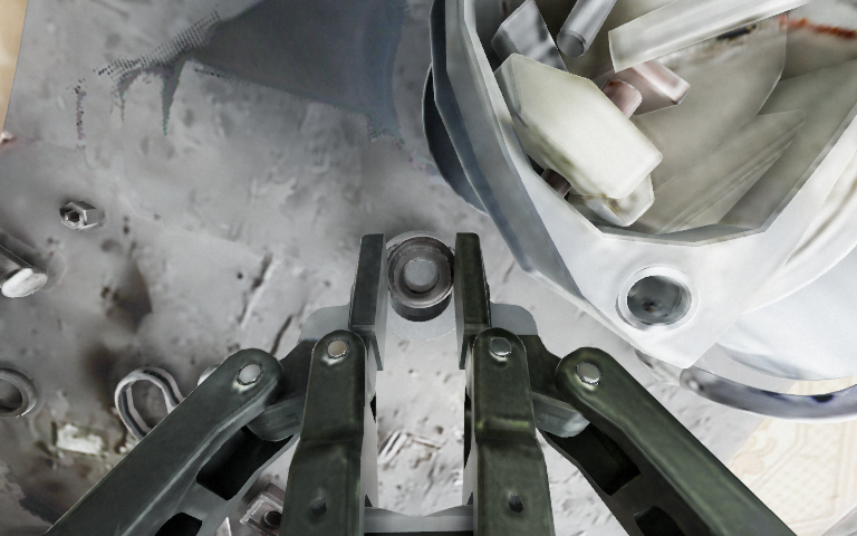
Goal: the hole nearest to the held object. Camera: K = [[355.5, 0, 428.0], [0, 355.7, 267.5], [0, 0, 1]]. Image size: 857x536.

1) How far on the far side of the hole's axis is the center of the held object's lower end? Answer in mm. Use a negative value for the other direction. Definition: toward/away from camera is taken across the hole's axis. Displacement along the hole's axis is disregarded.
-13
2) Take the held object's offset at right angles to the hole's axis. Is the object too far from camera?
No
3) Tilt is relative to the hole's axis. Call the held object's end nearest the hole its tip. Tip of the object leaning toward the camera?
No
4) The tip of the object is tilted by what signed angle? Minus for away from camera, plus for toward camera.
-5°
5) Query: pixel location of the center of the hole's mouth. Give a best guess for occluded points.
(420, 292)
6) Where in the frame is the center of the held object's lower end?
(420, 269)
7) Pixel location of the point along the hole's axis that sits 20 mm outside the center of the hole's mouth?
(420, 311)
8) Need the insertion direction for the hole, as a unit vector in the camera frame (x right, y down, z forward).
[-0.02, -0.26, 0.96]
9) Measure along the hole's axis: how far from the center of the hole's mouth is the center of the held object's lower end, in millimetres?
12 mm
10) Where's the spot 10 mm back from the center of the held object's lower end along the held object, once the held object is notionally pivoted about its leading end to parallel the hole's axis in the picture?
(421, 277)
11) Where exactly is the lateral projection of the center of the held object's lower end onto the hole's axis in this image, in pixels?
(420, 302)
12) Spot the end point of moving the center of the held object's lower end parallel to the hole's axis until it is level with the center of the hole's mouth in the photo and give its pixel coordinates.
(420, 261)
